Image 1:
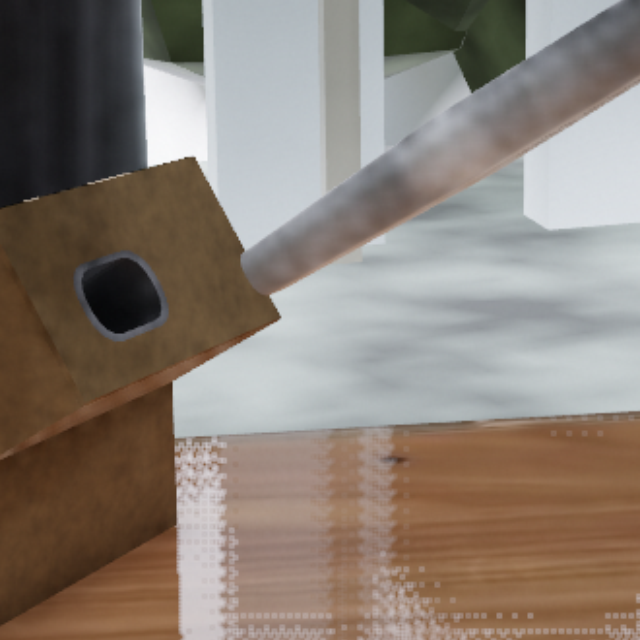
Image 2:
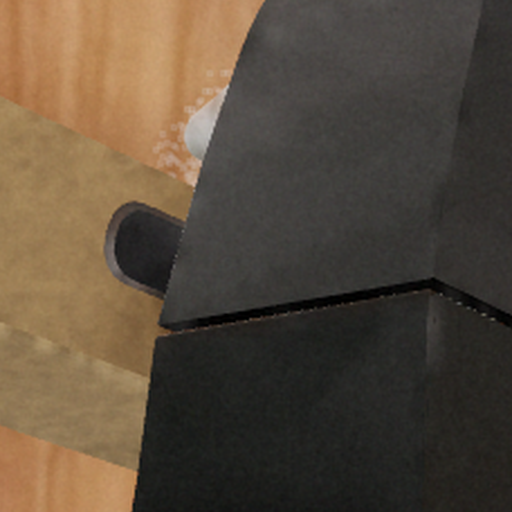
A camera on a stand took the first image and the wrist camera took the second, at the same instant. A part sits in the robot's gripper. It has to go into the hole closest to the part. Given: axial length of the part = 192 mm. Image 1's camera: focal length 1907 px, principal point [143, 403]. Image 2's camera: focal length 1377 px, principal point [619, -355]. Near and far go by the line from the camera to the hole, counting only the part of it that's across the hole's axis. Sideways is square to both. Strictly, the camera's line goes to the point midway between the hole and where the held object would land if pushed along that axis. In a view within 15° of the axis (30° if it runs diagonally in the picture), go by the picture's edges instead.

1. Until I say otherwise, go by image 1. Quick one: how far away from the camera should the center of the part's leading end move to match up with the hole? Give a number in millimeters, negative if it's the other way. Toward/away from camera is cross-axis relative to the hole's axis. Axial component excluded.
-5
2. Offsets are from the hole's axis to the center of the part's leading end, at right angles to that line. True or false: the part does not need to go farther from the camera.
True
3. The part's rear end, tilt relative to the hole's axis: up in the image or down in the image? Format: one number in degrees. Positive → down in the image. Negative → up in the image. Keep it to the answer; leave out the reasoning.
-1
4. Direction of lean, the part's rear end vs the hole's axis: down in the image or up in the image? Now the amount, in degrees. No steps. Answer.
Up, 1°
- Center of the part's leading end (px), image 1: [264, 270]
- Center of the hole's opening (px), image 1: [122, 295]
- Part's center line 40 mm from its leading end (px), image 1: [538, 99]
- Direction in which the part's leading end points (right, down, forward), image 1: [-0.70, 0.42, 0.58]
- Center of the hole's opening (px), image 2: [164, 255]
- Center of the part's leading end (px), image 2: [215, 143]
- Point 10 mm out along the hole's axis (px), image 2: [213, 224]
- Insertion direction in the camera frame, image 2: [-0.74, 0.55, 0.38]
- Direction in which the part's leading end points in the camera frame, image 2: [-0.74, 0.54, 0.39]
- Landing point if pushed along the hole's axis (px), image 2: [136, 195]
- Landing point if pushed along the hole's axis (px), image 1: [169, 327]
